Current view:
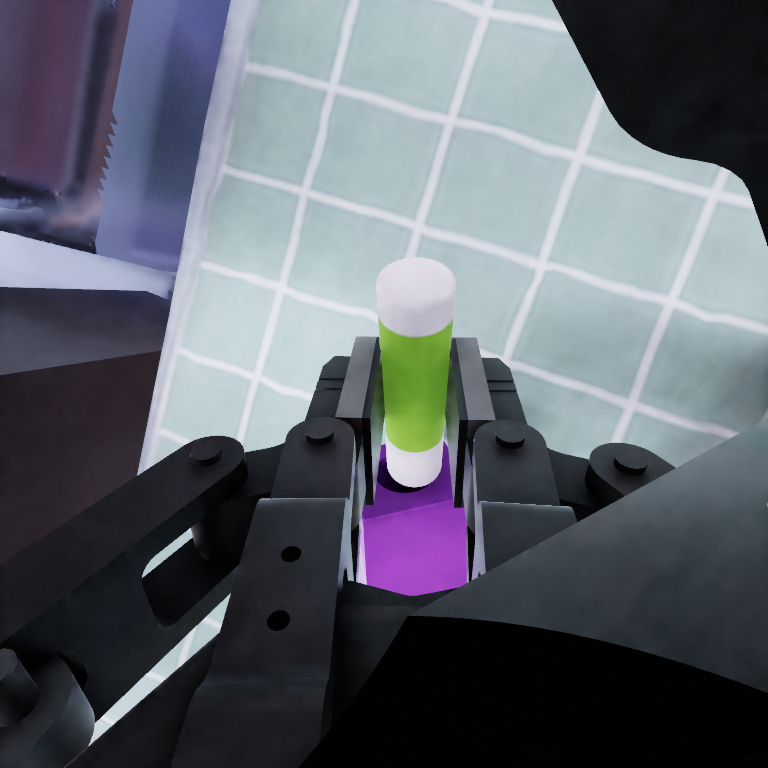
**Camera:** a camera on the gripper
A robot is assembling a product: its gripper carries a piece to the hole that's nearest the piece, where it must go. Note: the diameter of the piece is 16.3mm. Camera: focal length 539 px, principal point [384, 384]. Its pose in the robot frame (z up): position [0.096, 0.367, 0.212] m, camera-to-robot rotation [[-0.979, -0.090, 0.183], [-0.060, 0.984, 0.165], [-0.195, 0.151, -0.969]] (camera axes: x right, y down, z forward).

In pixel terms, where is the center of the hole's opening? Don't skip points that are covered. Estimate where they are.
[404, 471]

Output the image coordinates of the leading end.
[414, 464]

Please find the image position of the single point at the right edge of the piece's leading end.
[441, 464]

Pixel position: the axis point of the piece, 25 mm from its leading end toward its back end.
[414, 413]

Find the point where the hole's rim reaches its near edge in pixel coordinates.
[403, 492]

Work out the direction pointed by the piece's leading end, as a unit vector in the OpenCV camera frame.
[0.04, 0.65, 0.75]

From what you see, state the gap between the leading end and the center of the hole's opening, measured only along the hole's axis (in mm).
3.3

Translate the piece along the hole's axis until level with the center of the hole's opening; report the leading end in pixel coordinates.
[414, 472]

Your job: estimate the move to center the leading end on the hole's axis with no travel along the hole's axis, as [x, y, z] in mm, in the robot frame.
[3.0, 0.0, 0.0]

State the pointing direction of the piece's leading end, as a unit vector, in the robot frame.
[0.04, 0.77, -0.64]

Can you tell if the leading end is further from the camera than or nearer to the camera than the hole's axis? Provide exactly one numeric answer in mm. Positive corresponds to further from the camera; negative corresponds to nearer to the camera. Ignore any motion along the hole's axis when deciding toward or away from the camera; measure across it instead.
-0.5

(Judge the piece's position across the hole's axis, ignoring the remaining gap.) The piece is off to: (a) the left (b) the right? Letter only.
b

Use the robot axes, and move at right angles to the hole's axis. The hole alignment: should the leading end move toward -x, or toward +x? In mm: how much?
3.0 mm +x

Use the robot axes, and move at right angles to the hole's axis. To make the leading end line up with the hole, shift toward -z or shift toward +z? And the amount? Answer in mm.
0.0 mm

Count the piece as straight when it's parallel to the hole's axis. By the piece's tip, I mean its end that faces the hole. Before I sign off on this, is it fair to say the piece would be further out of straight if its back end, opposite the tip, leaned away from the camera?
No

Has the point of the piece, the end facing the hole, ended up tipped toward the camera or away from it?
Away from it

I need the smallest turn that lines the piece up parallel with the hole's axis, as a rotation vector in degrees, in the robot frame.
[17, 1, 2]
